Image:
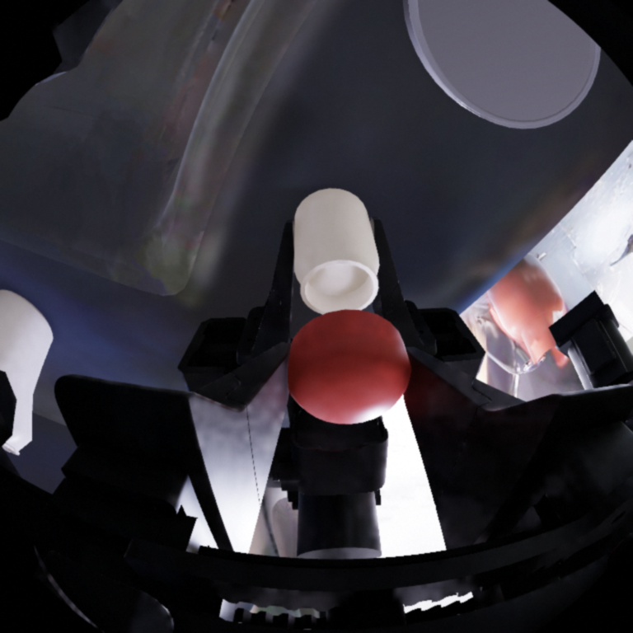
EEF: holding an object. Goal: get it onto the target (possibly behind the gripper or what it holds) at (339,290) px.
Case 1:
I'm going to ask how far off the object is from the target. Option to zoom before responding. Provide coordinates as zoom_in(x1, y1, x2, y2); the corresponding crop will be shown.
zoom_in(220, 250, 450, 480)
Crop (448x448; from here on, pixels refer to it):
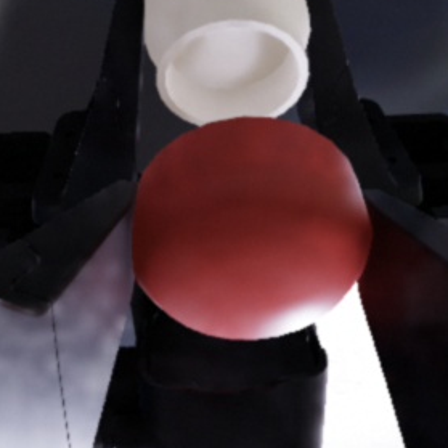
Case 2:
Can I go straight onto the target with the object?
No. Swing the object's rear end 15° away from the camera, pivoting on its leading end. Then push it straight on.
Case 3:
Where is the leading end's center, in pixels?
(247, 211)
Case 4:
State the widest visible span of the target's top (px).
152 px
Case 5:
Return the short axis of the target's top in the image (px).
108 px
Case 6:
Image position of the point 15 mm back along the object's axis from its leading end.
(252, 271)
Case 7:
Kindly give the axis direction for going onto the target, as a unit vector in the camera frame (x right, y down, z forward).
[-0.03, -0.76, 0.65]
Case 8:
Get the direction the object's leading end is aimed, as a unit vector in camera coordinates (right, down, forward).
[0.02, -0.56, 0.83]
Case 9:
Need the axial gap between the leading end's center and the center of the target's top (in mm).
34.3 mm
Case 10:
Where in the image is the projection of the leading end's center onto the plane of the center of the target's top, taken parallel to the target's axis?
(233, 80)
